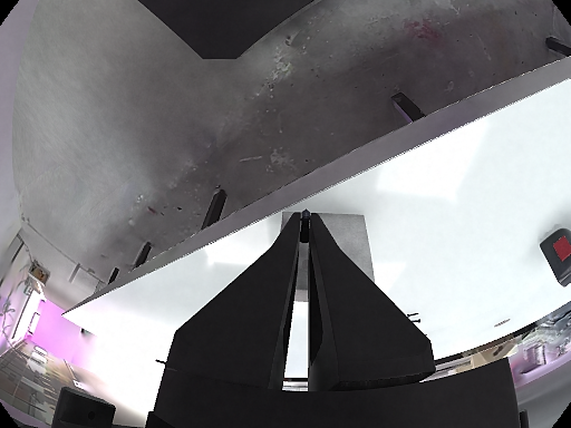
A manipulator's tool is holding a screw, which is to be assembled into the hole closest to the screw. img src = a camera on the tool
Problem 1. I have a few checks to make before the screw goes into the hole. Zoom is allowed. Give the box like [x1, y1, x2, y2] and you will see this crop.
[220, 180, 340, 300]
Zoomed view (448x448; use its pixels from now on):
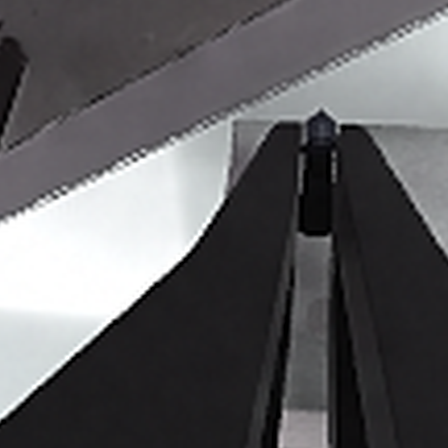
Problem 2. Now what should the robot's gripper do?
Shift the screw 3 mm right and 3 mm farther from the camera. Then slide it straight in.
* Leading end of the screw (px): (314, 214)
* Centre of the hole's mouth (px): (330, 318)
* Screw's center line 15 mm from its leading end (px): (320, 133)
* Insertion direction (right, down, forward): [0.02, 0.69, 0.72]
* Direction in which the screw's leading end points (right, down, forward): [0.02, 0.68, 0.74]
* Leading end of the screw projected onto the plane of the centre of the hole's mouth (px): (307, 332)
